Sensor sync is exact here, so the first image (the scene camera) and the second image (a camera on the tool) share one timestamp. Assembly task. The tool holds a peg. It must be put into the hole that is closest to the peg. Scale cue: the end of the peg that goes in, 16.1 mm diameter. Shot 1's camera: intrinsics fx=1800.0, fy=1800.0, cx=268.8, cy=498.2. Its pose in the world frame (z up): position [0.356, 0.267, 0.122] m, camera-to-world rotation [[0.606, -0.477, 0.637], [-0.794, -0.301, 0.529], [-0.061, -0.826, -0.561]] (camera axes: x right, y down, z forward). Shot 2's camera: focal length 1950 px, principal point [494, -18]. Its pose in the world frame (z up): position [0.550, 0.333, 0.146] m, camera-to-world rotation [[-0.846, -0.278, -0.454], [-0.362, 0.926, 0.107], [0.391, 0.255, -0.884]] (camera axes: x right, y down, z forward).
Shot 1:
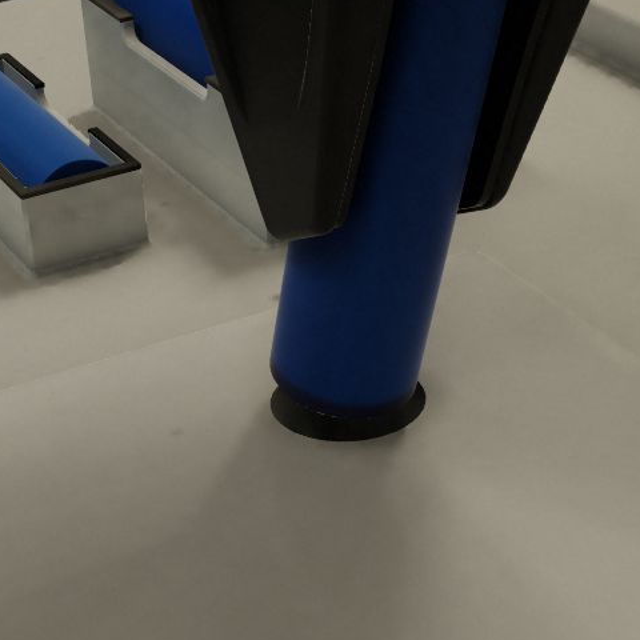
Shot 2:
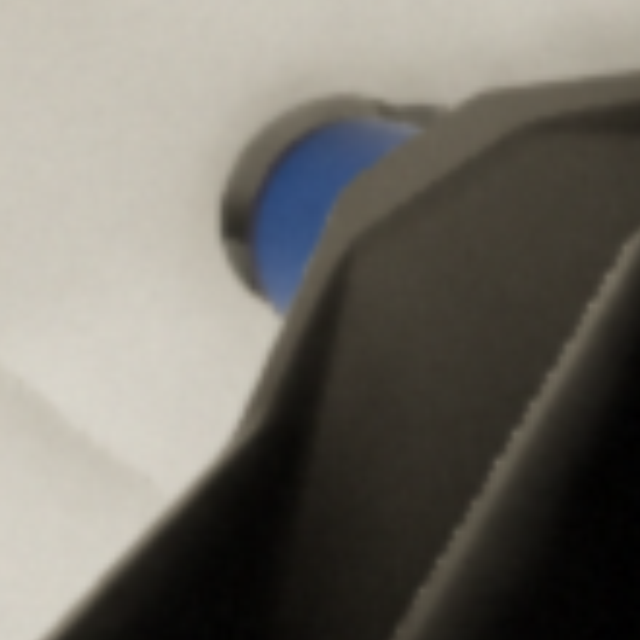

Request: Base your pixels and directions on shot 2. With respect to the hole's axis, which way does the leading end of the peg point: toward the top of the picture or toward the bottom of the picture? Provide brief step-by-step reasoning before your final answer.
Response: Leading end at [351, 228]
10 mm back along its center line: [412, 249]
If it were straight, that would be at [400, 284]
The difference has a component of 30.7 px toward the top of the picture
At about 13.84 px/mm, that's 30.7 / 13.84 = 2.2 mm
Its back end leans asin(2.2 / 10) = 13° that way, so its leading end points toward the bottom of the picture
Answer: Down
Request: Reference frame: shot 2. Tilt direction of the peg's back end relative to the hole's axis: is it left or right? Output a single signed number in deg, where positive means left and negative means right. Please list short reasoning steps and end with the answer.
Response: Leading end at [351, 228]
10 mm back along its center line: [412, 249]
If it were straight, that would be at [400, 284]
The difference has a component of 14.6 px right
At about 14.31 px/mm, that's 14.6 / 14.31 = 1.0 mm
Its back end leans asin(1.0 / 10) = 6° that way, so its leading end points left
Answer: -6
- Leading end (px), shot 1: [342, 373]
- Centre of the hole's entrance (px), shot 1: [347, 399]
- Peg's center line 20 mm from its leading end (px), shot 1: [374, 220]
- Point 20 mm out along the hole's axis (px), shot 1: [340, 232]
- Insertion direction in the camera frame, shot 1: [0.06, 0.83, 0.56]
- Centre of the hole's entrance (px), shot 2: [334, 207]
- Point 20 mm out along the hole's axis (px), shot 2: [434, 320]
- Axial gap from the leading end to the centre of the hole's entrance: 3.2 mm
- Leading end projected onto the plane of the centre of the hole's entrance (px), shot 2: [336, 212]
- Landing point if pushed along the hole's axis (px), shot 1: [343, 399]
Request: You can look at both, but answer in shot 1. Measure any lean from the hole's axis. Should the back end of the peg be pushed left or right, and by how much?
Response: Left, 11°
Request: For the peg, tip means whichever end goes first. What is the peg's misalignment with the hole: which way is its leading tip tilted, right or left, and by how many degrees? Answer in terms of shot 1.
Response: Left, 11 degrees
